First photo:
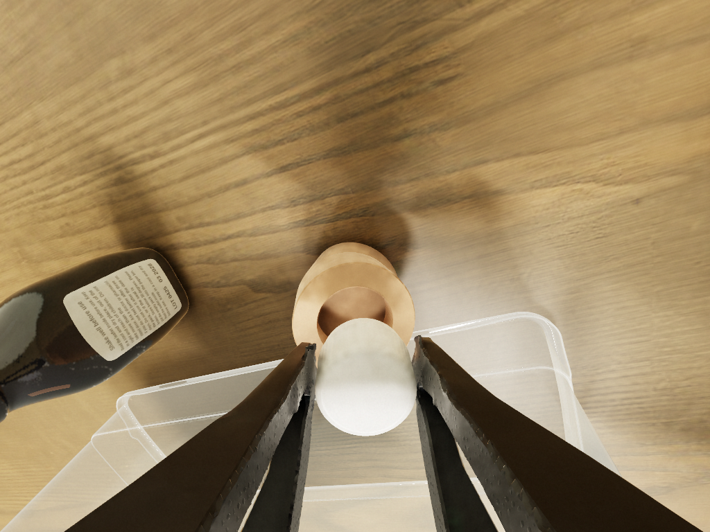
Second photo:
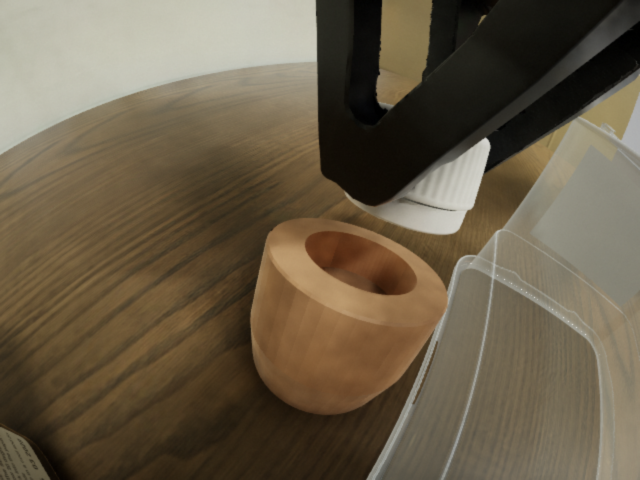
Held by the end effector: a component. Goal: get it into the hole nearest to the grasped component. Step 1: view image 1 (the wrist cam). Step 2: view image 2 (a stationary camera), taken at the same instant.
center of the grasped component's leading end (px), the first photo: [363, 355]
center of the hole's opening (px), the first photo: [355, 323]
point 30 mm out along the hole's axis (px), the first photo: [369, 362]
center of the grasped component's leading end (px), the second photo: [402, 205]
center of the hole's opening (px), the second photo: [362, 258]
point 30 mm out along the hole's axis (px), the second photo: [404, 149]
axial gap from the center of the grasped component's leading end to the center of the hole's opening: 18 mm
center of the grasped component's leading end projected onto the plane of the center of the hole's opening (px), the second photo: [376, 267]
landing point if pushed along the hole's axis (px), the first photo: [356, 333]

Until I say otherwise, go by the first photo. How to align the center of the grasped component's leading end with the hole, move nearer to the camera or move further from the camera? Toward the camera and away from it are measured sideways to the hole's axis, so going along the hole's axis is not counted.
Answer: nearer

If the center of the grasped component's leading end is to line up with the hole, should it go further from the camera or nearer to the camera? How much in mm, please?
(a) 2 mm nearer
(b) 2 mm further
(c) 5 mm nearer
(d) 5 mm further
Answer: c

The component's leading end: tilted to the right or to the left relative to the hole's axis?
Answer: right
